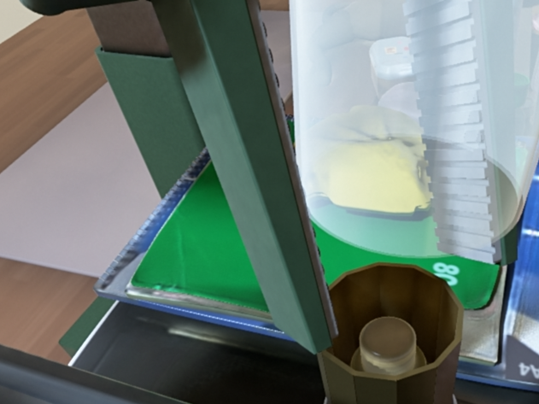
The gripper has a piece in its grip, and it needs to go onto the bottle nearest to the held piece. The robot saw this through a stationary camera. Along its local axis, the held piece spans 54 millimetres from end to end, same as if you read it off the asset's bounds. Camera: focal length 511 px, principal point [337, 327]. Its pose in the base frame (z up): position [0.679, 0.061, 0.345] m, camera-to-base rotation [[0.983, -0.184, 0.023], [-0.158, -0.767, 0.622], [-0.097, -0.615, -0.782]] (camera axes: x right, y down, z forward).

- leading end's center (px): [408, 187]
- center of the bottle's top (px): [386, 314]
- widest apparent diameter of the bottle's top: 152 px
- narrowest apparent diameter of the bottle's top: 117 px
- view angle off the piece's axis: 58°
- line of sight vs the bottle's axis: 39°
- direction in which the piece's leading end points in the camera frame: [-0.01, 0.68, 0.74]
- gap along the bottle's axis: 38.0 mm
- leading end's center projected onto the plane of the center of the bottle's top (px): [407, 304]
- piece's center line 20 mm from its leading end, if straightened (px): [410, 96]

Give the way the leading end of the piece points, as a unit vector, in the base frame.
[-0.12, -0.06, -0.99]

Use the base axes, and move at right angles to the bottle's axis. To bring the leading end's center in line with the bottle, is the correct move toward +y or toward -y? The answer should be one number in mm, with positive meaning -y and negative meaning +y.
+2.3

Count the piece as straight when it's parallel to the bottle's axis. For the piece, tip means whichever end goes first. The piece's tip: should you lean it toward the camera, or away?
away

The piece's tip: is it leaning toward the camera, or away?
toward

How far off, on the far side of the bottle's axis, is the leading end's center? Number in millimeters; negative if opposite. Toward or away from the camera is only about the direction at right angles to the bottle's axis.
+3.6

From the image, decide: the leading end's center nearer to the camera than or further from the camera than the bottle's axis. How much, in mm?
3.6 mm further

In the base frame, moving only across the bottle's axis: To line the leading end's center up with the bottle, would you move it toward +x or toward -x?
-x

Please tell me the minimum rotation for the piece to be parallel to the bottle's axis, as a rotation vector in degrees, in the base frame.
[3, -7, 0]
